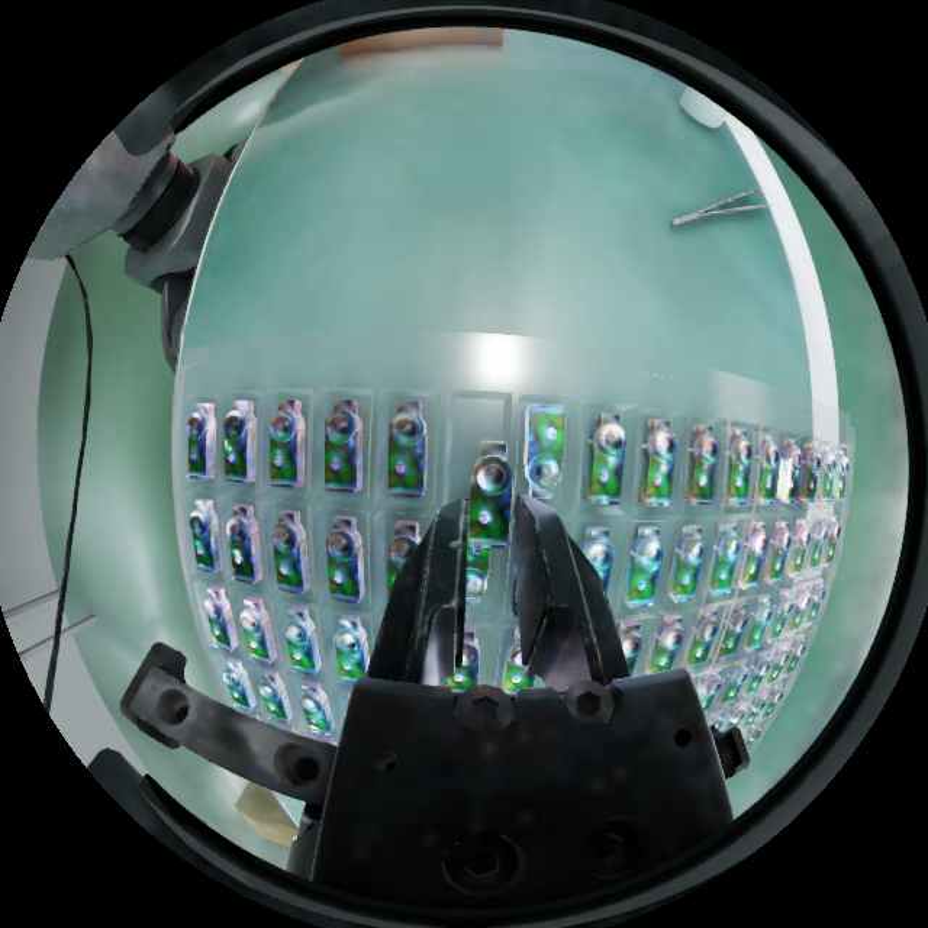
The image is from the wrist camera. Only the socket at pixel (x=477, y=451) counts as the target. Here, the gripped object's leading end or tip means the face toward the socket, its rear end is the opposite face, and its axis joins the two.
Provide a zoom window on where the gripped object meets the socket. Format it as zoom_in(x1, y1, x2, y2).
zoom_in(350, 290, 690, 630)
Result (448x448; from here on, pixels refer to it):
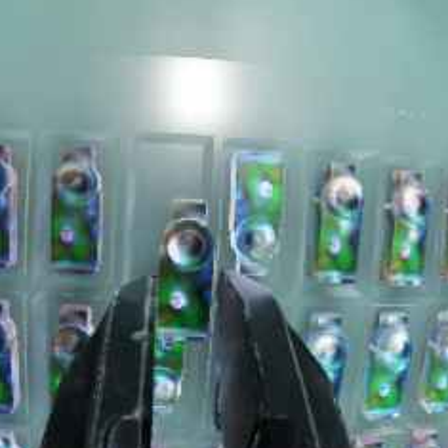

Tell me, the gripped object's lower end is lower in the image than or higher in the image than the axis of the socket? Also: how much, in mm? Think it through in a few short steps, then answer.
Leading end at [185, 265], socket at [168, 213]
Gap along the axis ≈ 4.7 mm
Pushed straight in, it lands at [183, 263]
Its miss has a component of 50.1 px down in the image
Scale that way ≈ 3.93 px/mm
Offset = 50.1 / 3.93 = 12.7 mm
Answer: lower, 12.7 mm

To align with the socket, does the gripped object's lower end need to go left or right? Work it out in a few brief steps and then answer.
Leading end at [185, 265], socket at [168, 213]
Gap along the axis ≈ 4.7 mm
Pushed straight in, it lands at [183, 263]
Its miss has a component of 15.8 px right
Scale that way ≈ 3.92 px/mm
Offset = 15.8 / 3.92 = 4.0 mm
Answer: left

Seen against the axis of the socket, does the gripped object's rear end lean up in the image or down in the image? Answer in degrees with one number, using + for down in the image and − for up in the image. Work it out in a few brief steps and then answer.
Leading end at [185, 265]
10 mm back along its center line: [187, 276]
If it were straight, that would be at [188, 272]
The difference has a component of 3.5 px down in the image
At about 4.42 px/mm, that's 3.5 / 4.42 = 0.8 mm
Its rear end leans asin(0.8 / 10) = 5° that way, so its leading end points up in the image
Answer: +5
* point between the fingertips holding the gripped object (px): [184, 277]
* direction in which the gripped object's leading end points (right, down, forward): [0.02, -0.15, 0.99]
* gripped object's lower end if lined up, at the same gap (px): [168, 213]
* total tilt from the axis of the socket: 5°
